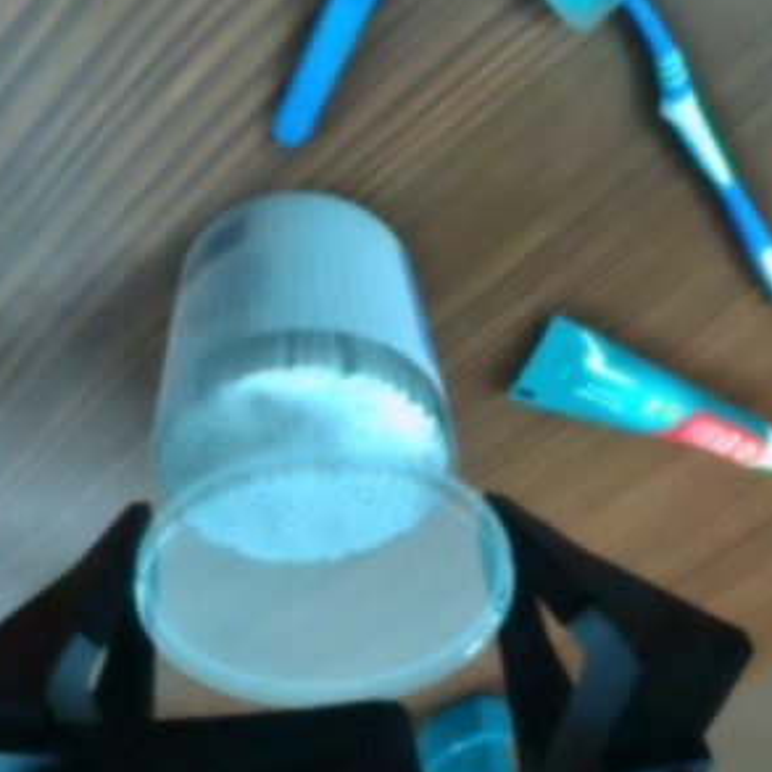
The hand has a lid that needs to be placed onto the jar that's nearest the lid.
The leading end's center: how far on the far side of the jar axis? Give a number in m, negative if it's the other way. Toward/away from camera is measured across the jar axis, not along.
0.0002
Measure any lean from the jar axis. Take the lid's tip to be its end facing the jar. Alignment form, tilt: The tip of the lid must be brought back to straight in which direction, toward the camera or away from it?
The tip must be brought back 6° toward the camera.
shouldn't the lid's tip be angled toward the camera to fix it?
yes
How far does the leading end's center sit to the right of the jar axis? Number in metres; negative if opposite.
0.0029
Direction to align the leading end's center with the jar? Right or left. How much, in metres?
left, 0.0029 m
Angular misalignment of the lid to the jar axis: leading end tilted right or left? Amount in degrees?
right, 1°
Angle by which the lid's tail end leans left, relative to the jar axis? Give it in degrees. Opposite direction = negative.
1
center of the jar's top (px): [305, 479]
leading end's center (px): [324, 589]
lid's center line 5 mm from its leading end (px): [325, 607]
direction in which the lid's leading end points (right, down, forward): [-0.07, -0.54, 0.84]
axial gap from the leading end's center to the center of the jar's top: 0.0321 m
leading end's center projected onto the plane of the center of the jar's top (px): [317, 479]
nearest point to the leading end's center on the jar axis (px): [311, 589]
